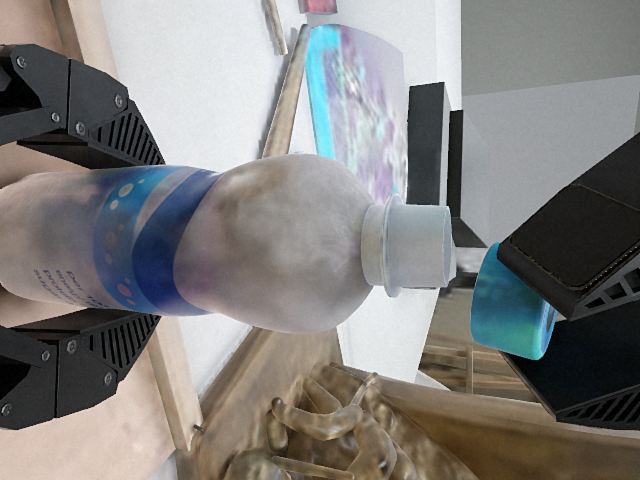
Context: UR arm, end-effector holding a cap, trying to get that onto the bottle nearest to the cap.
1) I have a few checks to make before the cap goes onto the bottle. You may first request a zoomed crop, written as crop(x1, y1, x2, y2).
crop(360, 100, 640, 380)
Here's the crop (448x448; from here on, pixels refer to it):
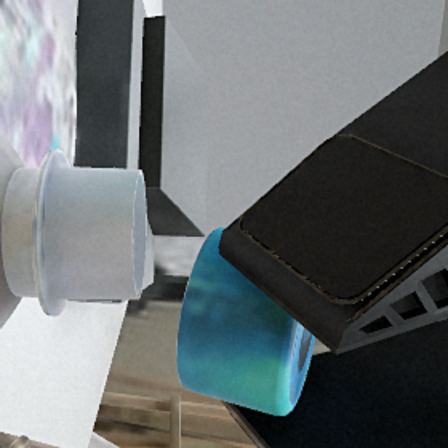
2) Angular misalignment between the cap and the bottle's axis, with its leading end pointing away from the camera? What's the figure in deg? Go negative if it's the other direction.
13
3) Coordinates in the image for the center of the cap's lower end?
[204, 308]
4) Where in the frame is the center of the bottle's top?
[140, 234]
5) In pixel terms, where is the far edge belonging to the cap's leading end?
[223, 308]
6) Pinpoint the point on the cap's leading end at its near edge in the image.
[180, 307]
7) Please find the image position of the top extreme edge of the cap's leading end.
[220, 226]
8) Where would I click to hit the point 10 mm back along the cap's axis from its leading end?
[263, 321]
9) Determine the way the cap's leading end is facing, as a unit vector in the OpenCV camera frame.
[-0.78, -0.16, 0.61]
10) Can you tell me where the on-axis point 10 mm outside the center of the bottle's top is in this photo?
[196, 236]
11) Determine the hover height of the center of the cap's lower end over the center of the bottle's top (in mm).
11.6
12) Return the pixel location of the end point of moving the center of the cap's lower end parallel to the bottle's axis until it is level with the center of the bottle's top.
[140, 303]
